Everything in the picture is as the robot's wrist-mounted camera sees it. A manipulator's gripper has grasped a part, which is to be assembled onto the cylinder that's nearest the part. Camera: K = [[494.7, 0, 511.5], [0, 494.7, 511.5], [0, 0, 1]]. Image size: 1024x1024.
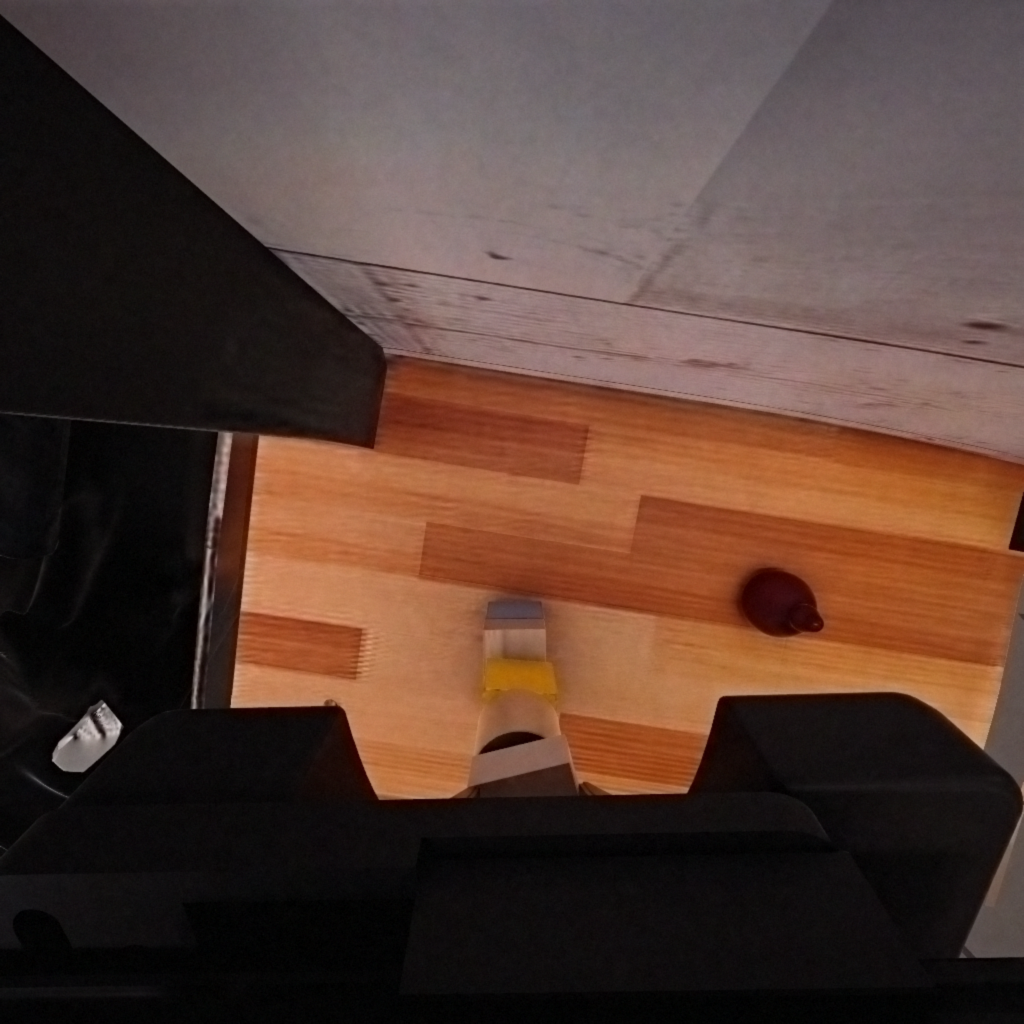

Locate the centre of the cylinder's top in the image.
[519, 775]

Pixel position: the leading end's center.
[530, 787]

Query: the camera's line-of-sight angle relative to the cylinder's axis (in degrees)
34 degrees

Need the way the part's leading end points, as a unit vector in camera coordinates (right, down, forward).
[0.01, -0.11, 0.99]

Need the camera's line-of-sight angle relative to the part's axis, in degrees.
35 degrees

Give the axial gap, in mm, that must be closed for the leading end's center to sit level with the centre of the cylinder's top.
5.1 mm

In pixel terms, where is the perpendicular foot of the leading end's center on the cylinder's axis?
[519, 786]

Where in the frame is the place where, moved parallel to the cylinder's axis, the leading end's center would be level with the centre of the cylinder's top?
[529, 777]

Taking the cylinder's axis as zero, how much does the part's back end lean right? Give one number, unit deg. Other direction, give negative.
0

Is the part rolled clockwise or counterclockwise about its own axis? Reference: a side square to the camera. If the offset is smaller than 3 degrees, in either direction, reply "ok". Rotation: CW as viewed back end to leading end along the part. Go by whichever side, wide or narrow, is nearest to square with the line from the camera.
counterclockwise

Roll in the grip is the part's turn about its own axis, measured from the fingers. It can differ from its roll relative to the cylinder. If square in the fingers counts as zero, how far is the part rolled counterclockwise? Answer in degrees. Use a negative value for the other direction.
+13

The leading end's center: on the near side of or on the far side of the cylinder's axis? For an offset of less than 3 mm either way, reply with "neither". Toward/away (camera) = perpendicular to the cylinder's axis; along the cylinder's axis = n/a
neither

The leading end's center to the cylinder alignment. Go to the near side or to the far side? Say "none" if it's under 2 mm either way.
none
